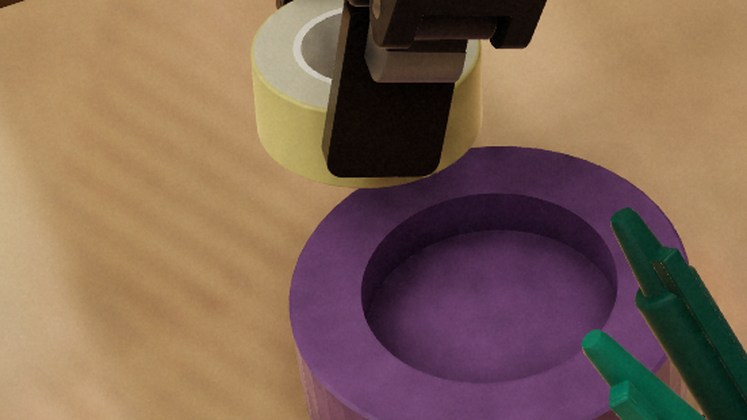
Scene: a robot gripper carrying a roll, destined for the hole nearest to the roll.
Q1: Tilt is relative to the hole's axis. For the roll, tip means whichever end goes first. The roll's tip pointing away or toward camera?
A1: toward
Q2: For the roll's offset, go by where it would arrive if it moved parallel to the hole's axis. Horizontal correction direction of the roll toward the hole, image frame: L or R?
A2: R
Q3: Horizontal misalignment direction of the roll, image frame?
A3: left
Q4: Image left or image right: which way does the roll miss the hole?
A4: Image left
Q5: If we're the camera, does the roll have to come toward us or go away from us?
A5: toward us
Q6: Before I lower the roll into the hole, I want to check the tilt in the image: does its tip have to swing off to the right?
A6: Yes
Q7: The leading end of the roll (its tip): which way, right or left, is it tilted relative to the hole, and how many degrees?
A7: Left, 4°
